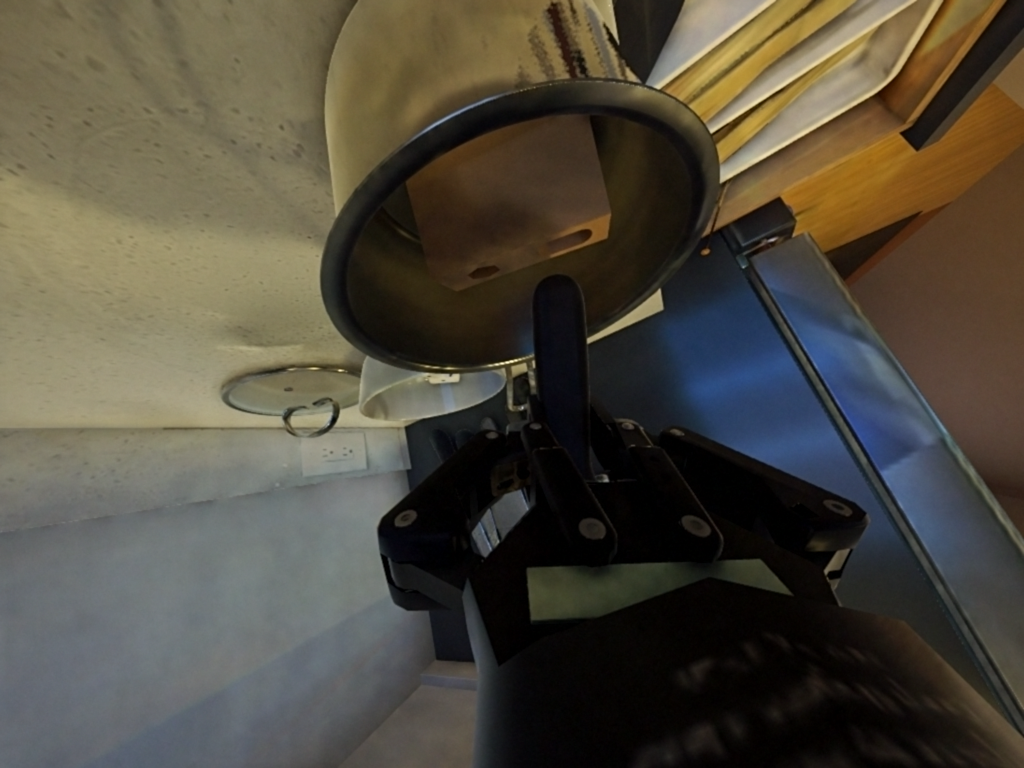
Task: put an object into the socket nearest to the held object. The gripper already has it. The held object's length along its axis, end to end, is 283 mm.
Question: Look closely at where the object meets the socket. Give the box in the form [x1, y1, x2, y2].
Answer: [410, 180, 690, 460]
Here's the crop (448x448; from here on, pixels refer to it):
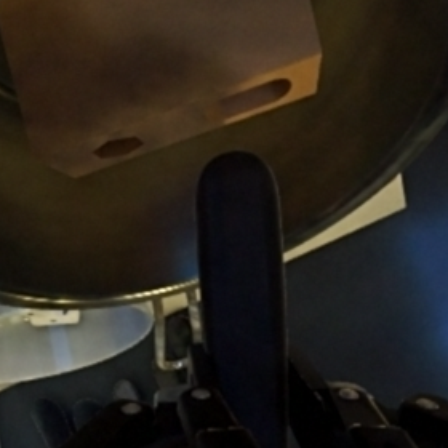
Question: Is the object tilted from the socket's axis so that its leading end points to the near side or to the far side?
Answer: Far side
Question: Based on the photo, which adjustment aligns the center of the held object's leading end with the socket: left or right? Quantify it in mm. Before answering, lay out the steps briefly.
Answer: Leading end at (232, 155), socket at (248, 101)
Gap along the axis ≈ 16.0 mm
Pushed straight in, it lands at (222, 111)
Its miss has a component of 27.8 px left
Scale that way ≈ 2.9 px/mm
Offset = 27.8 / 2.9 = 9.6 mm
So: 9.6 mm right
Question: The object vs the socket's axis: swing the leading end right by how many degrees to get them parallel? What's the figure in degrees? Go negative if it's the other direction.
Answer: -9
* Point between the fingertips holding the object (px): (240, 369)
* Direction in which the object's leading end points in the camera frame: [-0.04, -0.99, 0.15]
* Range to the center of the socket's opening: 18.8 cm
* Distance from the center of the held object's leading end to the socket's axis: 9.8 mm
